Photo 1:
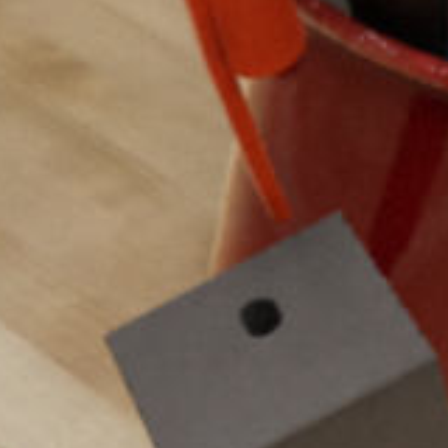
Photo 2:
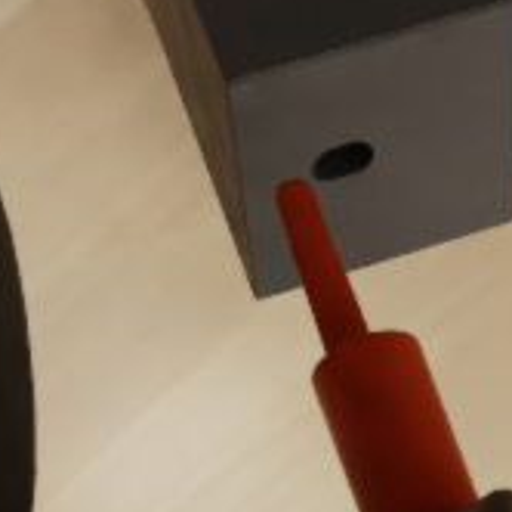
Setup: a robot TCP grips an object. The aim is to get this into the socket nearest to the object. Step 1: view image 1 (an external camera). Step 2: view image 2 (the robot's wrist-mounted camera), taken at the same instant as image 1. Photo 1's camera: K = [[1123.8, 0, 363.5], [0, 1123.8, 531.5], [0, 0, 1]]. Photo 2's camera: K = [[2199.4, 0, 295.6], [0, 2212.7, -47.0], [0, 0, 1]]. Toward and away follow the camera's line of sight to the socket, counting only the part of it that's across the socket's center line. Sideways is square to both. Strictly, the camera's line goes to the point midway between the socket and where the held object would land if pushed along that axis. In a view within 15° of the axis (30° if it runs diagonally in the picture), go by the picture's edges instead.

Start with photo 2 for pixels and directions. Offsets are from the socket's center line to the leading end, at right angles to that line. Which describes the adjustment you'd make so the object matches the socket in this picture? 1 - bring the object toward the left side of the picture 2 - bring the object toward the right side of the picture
2

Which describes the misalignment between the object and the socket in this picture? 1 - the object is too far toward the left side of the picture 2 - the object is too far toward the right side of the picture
1

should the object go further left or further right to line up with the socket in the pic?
further right

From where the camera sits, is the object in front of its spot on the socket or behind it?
in front

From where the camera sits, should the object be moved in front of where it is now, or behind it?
behind
